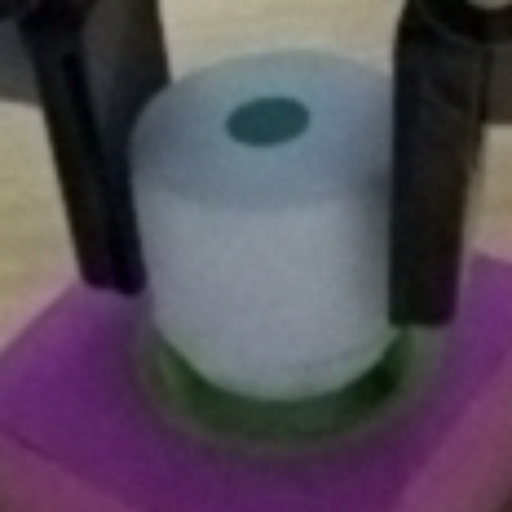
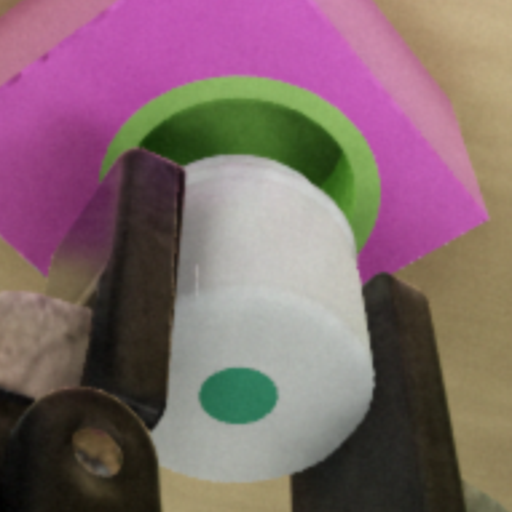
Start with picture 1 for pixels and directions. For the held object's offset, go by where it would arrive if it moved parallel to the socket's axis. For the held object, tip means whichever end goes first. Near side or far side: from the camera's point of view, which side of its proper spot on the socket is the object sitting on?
Near side
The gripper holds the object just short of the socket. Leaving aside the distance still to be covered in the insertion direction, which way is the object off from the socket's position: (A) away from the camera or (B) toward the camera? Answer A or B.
B
